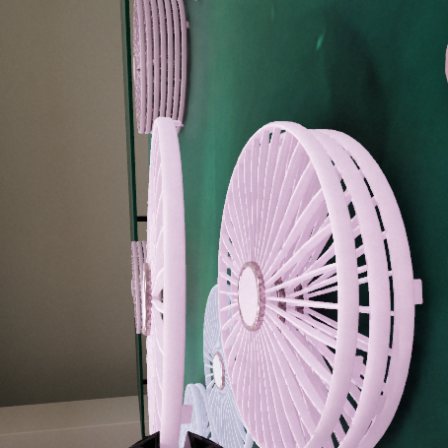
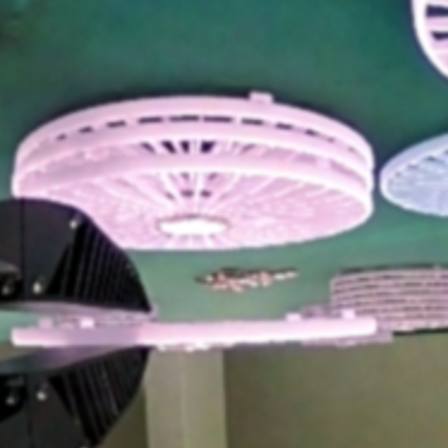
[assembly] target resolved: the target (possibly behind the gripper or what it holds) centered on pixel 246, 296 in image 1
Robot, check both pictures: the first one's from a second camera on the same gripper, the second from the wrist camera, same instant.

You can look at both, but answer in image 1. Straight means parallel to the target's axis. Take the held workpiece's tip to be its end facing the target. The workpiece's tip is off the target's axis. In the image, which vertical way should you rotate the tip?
Up
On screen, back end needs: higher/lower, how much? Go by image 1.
Lower, 3°
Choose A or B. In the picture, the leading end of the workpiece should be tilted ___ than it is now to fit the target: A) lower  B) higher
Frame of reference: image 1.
B
